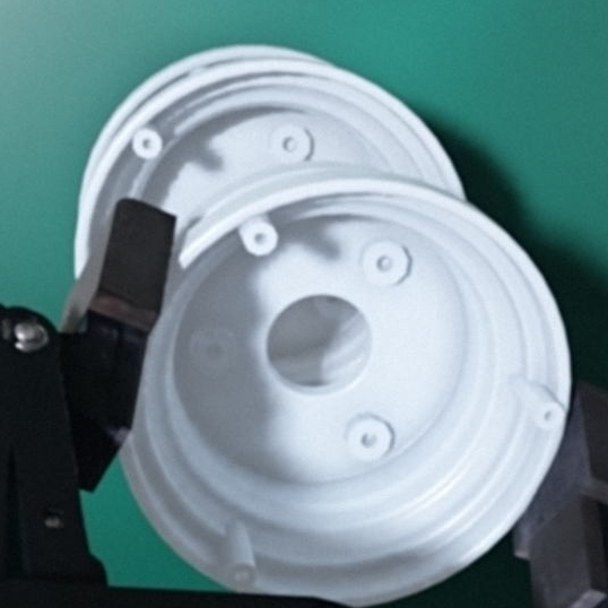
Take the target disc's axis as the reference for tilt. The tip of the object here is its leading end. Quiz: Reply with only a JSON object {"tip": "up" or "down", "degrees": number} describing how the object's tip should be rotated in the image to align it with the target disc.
{"tip": "down", "degrees": 4}
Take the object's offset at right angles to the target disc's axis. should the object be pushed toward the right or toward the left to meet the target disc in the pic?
toward the left
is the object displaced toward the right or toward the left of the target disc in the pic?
toward the right
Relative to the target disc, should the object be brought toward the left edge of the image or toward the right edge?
It should be brought toward the left edge.
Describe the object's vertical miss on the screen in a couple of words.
Too far down
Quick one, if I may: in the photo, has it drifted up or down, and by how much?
Down, 9.4 mm
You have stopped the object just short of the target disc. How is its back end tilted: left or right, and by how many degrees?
Right, 2°
